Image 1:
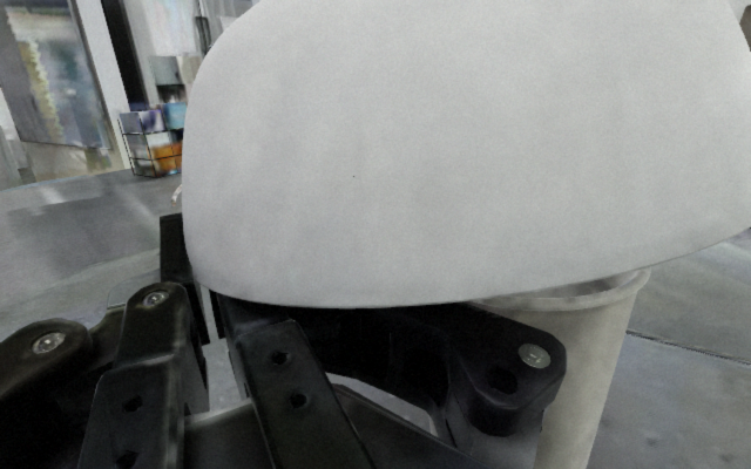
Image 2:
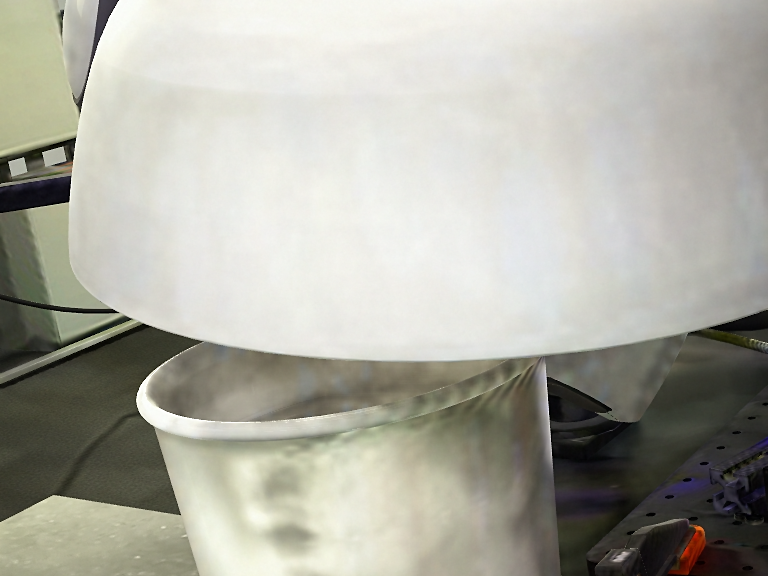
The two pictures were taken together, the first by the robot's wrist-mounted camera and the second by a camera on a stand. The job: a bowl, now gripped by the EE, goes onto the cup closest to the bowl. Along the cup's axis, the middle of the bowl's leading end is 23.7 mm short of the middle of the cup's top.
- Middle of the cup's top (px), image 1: (516, 244)
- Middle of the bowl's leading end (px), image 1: (443, 200)
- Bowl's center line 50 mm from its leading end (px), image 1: (422, 52)
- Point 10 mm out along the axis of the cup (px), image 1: (517, 221)
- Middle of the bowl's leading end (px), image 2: (465, 212)
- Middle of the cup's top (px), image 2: (342, 350)
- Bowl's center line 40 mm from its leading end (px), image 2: (456, 31)
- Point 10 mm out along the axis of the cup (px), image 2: (334, 306)
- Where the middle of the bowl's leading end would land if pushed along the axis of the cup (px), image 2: (481, 315)
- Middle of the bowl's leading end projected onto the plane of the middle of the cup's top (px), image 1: (443, 260)
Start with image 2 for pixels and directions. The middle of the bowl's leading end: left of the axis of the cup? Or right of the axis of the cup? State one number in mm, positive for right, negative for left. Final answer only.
+31
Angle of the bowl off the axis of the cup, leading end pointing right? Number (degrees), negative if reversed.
-6
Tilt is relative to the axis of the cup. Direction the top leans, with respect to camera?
Toward the camera.
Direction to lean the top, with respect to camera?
Away from the camera.
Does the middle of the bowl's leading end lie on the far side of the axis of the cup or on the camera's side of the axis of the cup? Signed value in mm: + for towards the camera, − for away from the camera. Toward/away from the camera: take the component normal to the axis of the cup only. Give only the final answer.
-9
